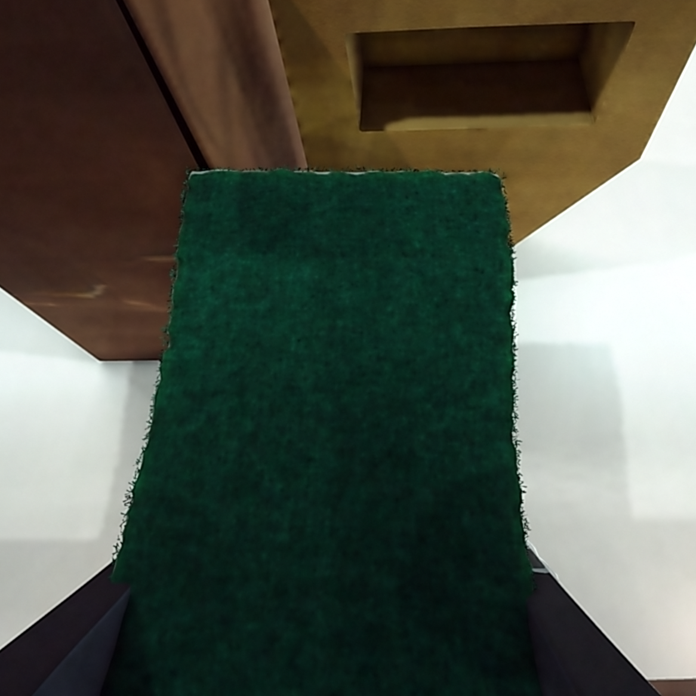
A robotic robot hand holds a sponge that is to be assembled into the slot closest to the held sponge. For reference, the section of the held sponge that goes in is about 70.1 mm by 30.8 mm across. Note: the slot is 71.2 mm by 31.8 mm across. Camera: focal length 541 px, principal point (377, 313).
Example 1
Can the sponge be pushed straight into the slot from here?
No. Swing the sponge's rear end 5° closer to the camera, pivoting on its leading end. Twist it 3° counterclockwise, as seen from its rear end. Move the sponge 34.1 mm right. Then push it straight in.
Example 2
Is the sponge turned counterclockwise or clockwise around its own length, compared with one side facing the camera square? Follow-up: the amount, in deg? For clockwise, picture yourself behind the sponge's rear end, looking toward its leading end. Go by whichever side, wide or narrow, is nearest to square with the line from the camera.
counterclockwise, 6°
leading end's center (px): (348, 204)
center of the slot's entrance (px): (480, 82)
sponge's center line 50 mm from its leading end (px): (337, 408)
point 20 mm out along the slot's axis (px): (486, 134)
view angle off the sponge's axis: 54°
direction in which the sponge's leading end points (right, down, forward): [0.02, -0.91, 0.41]
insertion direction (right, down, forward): [0.03, -0.87, 0.49]
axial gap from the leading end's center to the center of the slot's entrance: 41.2 mm
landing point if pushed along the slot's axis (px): (356, 89)
